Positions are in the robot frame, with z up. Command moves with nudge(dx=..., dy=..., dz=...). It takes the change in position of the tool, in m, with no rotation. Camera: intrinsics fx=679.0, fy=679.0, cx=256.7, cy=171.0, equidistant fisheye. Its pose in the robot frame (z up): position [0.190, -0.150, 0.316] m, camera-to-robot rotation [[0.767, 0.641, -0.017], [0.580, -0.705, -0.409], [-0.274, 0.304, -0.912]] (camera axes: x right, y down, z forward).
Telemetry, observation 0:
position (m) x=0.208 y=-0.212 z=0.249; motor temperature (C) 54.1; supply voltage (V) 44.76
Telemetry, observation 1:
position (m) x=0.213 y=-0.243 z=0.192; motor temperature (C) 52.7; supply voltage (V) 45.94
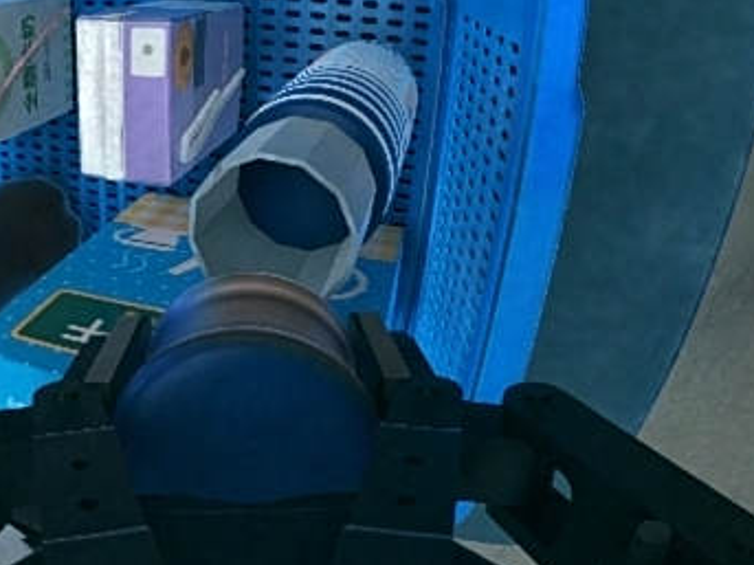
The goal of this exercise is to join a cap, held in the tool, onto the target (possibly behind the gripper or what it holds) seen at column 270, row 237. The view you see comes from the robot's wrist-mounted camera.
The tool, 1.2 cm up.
nudge(dx=0.000, dy=0.000, dz=0.012)
